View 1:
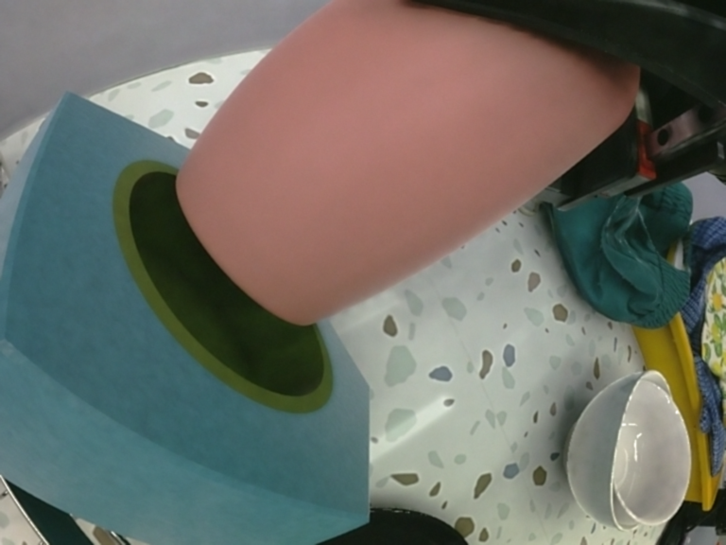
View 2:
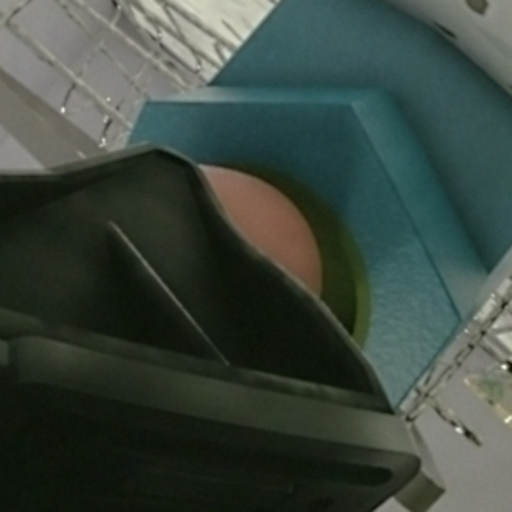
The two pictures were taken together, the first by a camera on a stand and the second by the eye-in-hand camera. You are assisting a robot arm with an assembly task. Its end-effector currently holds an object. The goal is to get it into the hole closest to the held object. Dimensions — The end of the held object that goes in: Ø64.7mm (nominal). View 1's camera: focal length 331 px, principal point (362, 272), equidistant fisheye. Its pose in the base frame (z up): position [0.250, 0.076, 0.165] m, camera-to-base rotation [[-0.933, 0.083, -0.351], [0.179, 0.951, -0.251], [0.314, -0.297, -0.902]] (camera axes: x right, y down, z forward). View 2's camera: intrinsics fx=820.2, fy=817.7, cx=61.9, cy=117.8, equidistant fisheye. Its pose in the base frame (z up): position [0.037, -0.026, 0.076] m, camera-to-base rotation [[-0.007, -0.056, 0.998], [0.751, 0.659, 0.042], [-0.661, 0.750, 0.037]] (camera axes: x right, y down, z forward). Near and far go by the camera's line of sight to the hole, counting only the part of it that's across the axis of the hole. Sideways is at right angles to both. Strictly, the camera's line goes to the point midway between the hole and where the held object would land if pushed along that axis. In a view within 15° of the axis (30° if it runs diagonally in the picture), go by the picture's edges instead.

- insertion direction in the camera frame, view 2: [0.63, -0.14, 0.76]
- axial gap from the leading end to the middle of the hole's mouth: 3 mm
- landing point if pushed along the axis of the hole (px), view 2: (240, 263)
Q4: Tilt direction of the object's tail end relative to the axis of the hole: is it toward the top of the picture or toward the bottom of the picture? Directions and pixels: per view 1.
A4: up
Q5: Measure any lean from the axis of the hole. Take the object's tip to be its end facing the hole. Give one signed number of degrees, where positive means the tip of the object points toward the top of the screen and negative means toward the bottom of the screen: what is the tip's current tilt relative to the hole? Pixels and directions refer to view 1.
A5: -2
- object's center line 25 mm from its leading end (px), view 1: (319, 183)
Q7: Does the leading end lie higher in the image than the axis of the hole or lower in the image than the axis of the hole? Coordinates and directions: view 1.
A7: higher
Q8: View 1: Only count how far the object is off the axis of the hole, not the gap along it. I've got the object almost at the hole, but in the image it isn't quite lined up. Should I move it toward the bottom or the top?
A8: bottom
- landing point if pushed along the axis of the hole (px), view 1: (236, 255)
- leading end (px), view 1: (246, 247)
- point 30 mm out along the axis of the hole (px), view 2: (190, 330)
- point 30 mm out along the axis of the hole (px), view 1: (337, 194)
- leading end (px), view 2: (235, 266)
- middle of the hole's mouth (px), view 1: (238, 274)
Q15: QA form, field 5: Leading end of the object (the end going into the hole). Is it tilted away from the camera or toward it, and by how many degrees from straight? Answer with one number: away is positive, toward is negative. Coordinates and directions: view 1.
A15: -2°
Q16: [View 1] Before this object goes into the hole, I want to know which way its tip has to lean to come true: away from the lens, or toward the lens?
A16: Away from the lens
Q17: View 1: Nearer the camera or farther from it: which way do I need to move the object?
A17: Nearer the camera.
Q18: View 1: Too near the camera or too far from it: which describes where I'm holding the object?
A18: Too far from it.
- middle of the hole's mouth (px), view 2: (245, 293)
